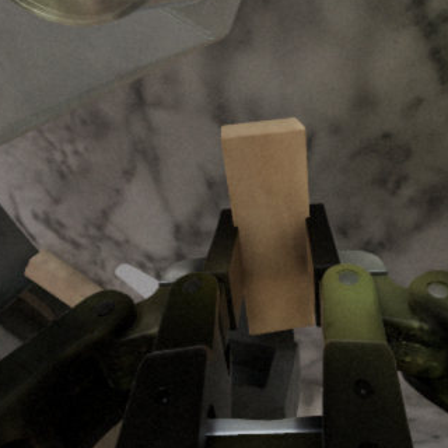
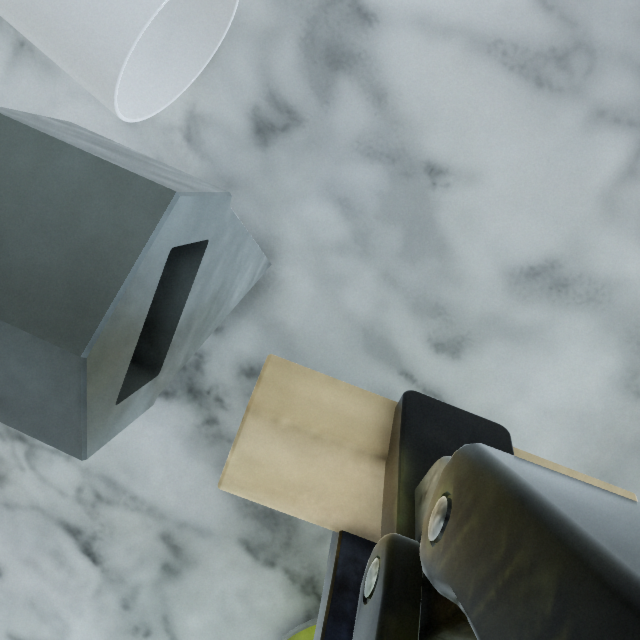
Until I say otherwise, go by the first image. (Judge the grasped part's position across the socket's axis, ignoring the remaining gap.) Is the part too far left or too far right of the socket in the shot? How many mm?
Right, 19.0 mm
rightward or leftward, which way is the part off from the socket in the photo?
rightward
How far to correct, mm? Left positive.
19.0 mm
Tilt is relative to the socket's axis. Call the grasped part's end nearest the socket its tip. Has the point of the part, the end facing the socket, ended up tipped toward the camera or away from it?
Toward the camera
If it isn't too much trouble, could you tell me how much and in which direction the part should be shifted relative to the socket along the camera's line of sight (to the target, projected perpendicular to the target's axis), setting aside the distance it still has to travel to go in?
2.8 mm toward the camera
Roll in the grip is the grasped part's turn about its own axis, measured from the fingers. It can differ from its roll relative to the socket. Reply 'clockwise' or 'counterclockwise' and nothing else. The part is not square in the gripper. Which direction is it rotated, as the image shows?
counterclockwise
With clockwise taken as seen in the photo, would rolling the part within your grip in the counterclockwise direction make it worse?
Yes
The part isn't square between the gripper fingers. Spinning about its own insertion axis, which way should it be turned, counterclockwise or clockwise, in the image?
clockwise
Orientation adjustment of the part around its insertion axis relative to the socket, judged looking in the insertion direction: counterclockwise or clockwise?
clockwise
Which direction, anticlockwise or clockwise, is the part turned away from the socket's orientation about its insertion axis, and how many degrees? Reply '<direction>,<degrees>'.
anticlockwise,23
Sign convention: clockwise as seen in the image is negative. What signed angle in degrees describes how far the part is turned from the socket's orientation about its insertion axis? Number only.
23
